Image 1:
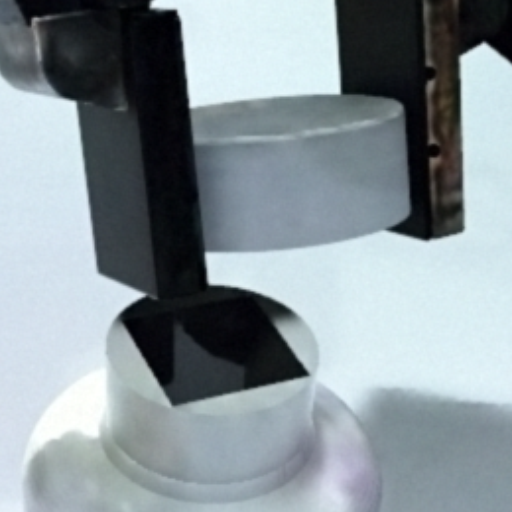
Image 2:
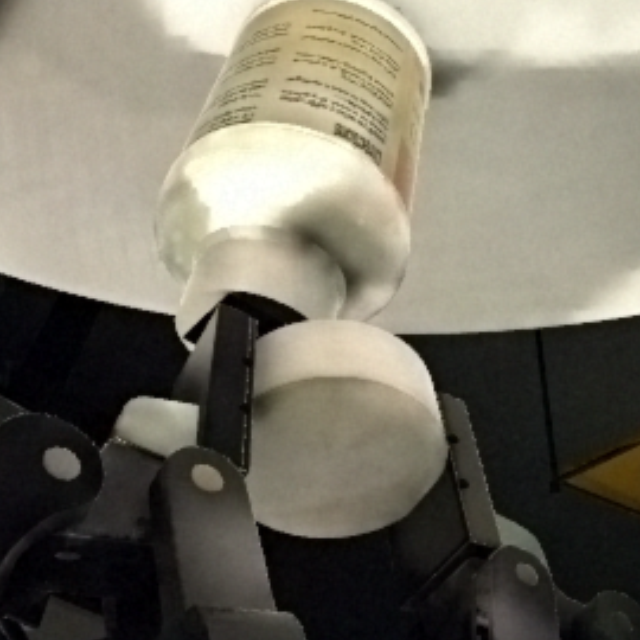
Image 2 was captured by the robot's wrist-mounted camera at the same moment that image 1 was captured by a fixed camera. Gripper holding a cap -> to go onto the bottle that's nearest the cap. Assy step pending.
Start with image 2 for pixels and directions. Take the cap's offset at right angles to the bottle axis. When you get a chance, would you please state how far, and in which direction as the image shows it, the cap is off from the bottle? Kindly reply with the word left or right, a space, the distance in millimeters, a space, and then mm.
right 16.8 mm
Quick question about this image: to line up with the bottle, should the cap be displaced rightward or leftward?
It should be displaced leftward.
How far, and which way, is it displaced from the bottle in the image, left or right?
16.8 mm right
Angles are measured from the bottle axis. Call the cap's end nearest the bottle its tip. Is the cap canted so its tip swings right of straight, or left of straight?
Left
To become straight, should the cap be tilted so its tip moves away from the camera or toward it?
It should be tilted so its tip moves toward the camera.
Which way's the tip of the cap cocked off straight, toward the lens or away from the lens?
Away
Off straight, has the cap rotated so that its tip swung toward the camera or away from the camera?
Away from the camera
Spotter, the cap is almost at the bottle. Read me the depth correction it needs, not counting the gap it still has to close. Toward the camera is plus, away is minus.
-3.7 mm
